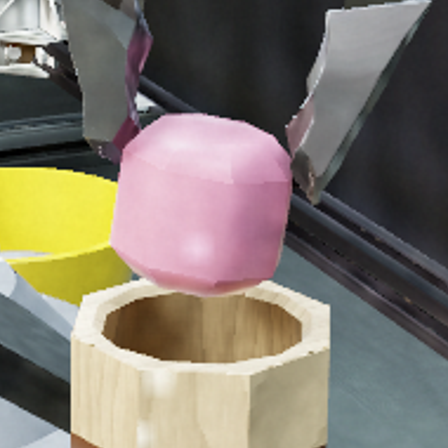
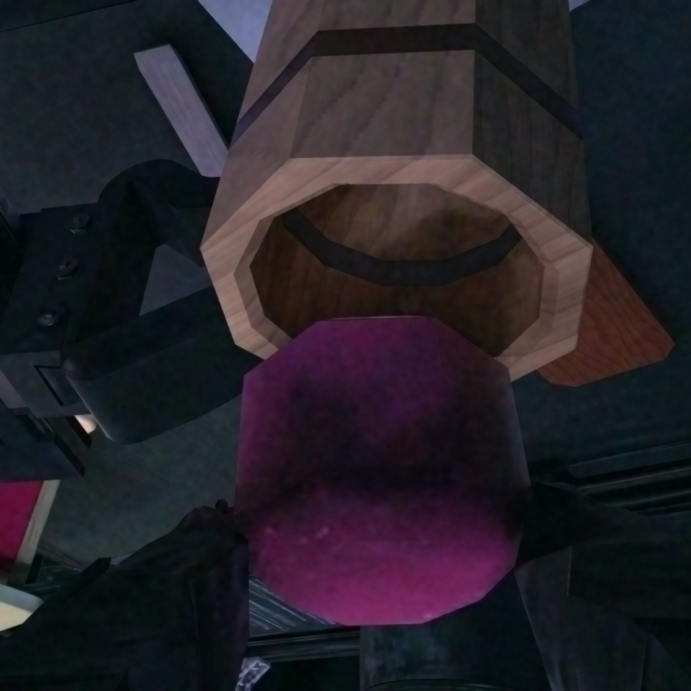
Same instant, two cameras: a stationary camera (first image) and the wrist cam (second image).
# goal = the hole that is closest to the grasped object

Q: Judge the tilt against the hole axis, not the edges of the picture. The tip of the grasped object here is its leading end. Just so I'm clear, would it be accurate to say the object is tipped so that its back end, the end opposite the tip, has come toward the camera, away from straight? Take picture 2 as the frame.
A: Yes
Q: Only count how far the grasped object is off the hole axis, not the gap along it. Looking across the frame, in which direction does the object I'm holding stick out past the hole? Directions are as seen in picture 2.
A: To the left.
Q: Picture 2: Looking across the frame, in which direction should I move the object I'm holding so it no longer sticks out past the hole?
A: To the right.
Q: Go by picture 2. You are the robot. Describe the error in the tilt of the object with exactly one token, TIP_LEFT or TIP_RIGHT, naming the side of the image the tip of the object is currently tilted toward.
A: TIP_LEFT
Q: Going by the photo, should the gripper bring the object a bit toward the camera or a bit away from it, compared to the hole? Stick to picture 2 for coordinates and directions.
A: A bit toward the camera, 2.5 mm.
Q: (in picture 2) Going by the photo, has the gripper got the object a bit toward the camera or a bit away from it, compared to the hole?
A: A bit away from the camera, 2.5 mm.
